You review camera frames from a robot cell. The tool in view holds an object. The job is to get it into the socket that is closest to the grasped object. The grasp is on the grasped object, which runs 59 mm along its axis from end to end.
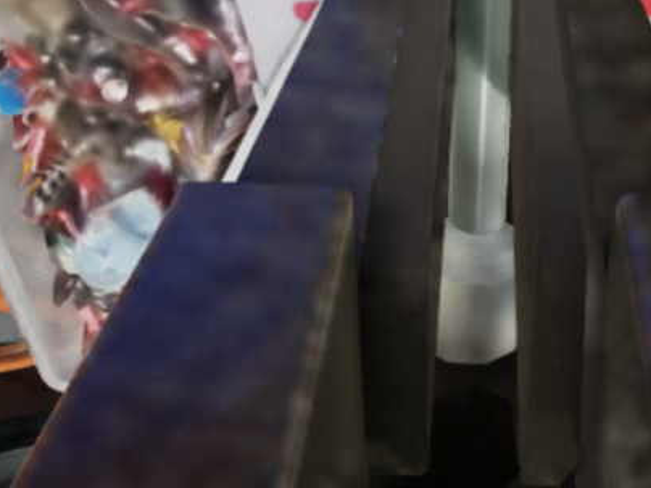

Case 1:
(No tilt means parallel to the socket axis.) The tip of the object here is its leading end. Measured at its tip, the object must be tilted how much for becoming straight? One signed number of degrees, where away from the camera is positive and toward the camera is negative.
+4°
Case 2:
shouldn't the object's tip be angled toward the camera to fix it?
no
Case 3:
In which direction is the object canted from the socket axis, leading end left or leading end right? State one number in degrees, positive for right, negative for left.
-9
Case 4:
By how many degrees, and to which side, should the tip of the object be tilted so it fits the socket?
9° to the right
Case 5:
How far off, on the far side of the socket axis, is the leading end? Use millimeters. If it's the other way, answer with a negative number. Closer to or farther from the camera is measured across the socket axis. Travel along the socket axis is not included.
6.4
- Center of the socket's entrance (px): (449, 444)
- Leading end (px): (467, 337)
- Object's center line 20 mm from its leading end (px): (479, 149)
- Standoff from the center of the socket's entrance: 6.0 mm
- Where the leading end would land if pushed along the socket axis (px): (473, 383)
